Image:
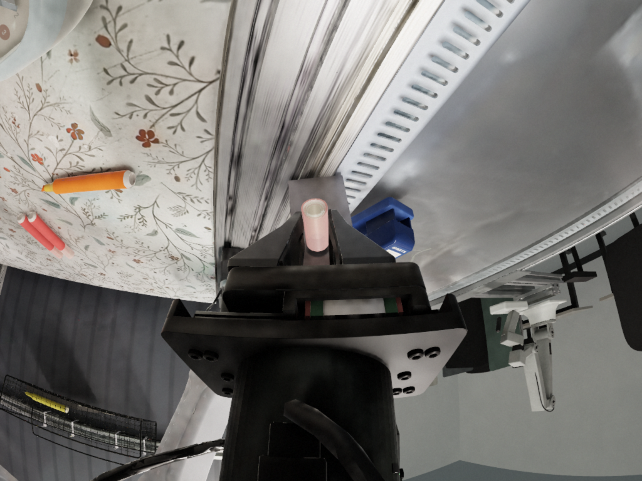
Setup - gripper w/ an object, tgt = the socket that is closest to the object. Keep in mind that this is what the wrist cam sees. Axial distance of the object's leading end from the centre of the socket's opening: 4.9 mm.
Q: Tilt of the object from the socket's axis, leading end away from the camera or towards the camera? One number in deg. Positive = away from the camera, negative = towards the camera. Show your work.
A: If it were straight, the object would be seen about 25° from end-on
It's seen about 32° from end-on
Its tail end leans 32 - 25 = 7° away from the camera, so its leading end points towards the camera
=> -7

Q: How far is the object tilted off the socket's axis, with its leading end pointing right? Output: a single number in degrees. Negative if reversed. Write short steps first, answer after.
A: Leading end at (317, 241)
30 mm back along its center line: (315, 213)
If it were straight, that would be at (316, 218)
The difference has a component of 1.2 px left
At about 1.78 px/mm, that's 1.2 / 1.78 = 0.7 mm
Its tail end leans asin(0.7 / 30) = 1° that way, so its leading end points right
=> 1

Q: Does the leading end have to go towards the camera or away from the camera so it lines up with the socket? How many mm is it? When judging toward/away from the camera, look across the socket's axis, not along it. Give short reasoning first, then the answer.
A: Leading end at (317, 241), socket at (317, 245)
Gap along the axis ≈ 4.9 mm
Pushed straight in, it lands at (317, 244)
Its miss has a component of 0.3 px away from the camera
Scale that way ≈ 1.36 px/mm
Offset = 0.3 / 1.36 = 0.2 mm
=> 0.2 mm towards
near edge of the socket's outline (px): (318, 256)
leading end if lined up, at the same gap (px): (317, 241)
